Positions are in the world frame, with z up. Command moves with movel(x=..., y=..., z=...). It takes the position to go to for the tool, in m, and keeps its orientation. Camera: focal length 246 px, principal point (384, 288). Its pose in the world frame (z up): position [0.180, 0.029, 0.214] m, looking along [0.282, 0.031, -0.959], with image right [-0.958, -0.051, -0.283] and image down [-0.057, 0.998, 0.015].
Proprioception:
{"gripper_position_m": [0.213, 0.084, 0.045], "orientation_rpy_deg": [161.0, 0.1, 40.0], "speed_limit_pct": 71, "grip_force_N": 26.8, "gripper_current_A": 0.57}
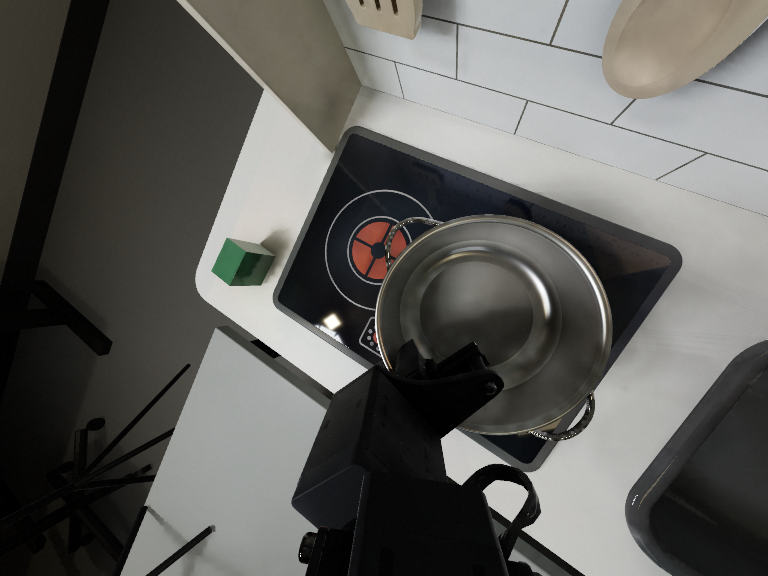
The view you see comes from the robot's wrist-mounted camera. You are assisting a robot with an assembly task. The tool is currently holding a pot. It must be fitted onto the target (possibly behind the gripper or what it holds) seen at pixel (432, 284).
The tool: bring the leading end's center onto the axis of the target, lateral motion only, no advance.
movel(x=0.246, y=0.063, z=0.045)
